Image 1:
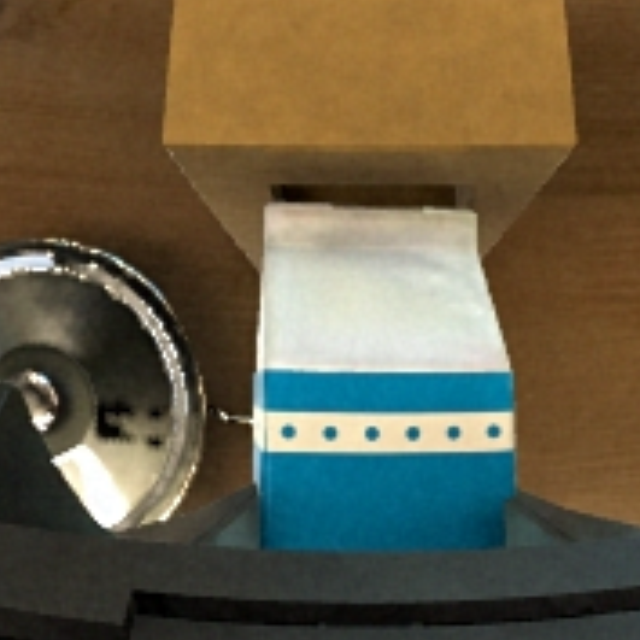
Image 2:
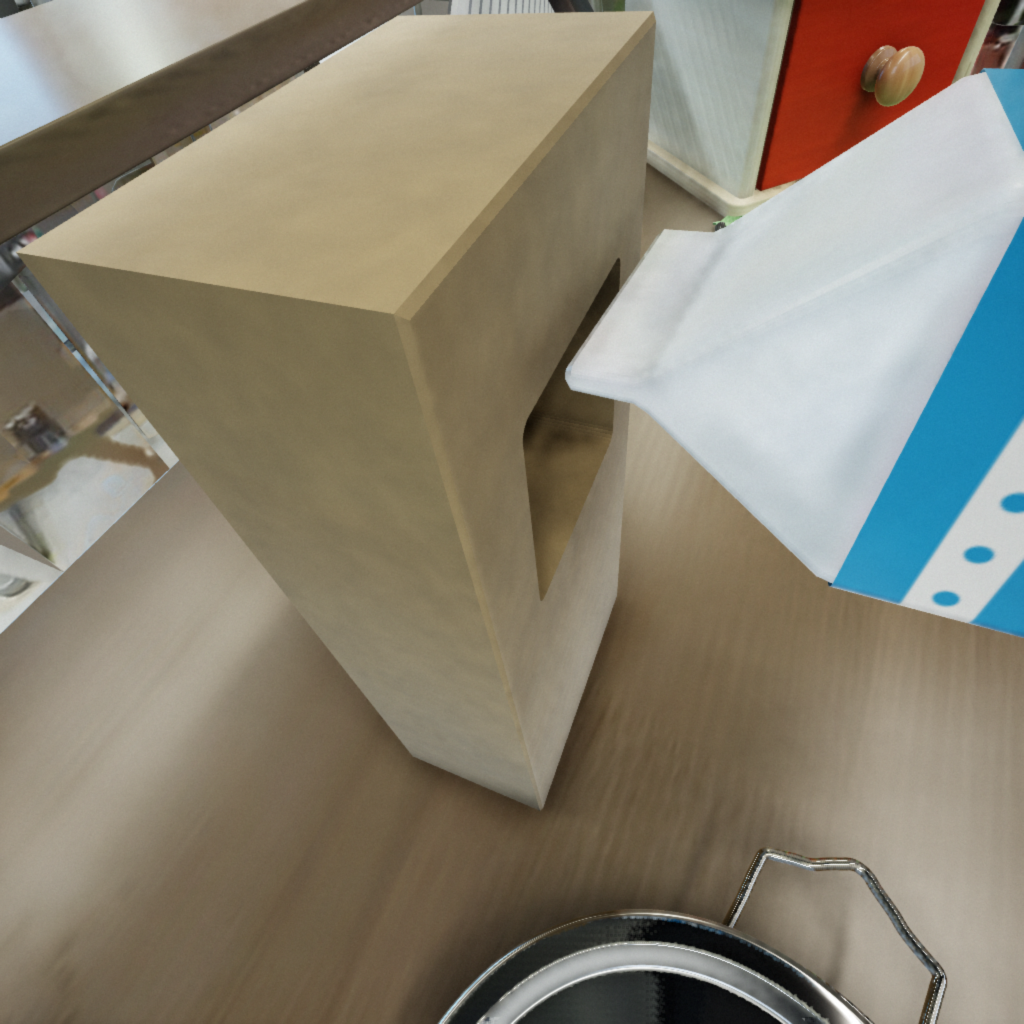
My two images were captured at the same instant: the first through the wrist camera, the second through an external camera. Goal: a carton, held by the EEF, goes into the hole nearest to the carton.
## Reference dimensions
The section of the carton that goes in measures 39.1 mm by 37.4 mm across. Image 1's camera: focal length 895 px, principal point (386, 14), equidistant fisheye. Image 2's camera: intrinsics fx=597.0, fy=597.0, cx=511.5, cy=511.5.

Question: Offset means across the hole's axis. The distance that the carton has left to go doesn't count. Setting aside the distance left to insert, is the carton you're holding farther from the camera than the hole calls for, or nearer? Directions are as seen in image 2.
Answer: Nearer

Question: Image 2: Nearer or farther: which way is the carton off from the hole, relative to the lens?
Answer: Nearer

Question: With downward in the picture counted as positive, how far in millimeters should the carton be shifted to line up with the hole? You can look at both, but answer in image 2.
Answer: +19.0 mm

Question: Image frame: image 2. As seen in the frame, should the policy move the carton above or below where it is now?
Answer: Below

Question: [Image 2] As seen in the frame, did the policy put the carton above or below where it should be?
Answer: Above
